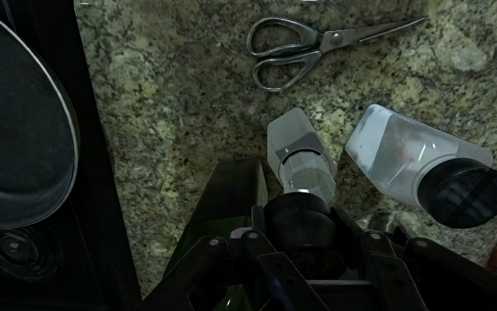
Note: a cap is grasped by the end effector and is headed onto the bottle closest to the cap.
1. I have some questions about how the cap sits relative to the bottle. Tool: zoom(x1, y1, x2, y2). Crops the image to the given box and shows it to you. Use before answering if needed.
zoom(230, 130, 400, 300)
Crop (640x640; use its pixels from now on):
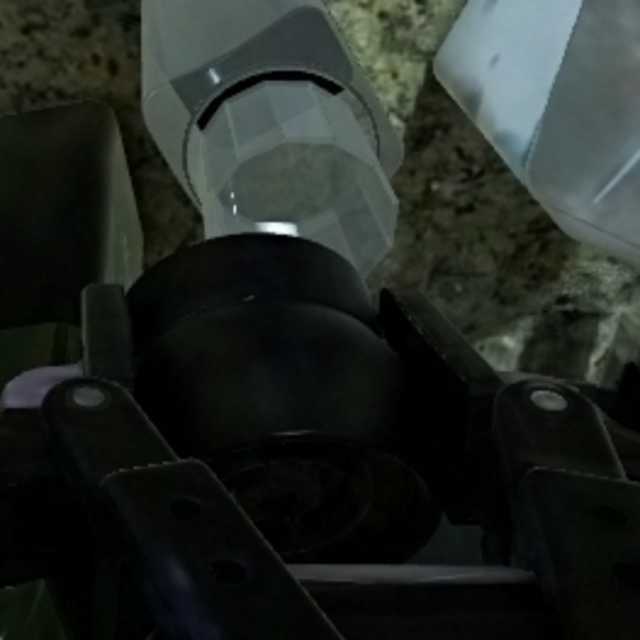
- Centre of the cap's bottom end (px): (241, 323)
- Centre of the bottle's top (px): (301, 222)
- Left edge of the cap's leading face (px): (118, 348)
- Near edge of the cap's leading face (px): (217, 235)
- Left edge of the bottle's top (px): (207, 241)
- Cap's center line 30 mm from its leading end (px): (272, 472)
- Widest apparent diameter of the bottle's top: 192 px
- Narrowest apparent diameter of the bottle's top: 163 px
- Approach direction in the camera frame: [0.07, -0.38, 0.92]
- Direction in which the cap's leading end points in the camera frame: [-0.01, -0.59, 0.81]
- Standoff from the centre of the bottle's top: 33.2 mm
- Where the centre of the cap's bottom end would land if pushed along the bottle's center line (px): (226, 230)
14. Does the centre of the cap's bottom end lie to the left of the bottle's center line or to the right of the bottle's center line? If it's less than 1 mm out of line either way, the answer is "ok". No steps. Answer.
Left
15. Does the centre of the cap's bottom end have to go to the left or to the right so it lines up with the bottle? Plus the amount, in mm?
Right, 16.0 mm
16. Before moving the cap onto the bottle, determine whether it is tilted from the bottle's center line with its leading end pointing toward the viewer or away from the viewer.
Toward
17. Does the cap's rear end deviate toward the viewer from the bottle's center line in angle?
No
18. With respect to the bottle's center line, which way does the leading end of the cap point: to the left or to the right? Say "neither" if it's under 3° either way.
neither
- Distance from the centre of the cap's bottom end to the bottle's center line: 16.1 mm
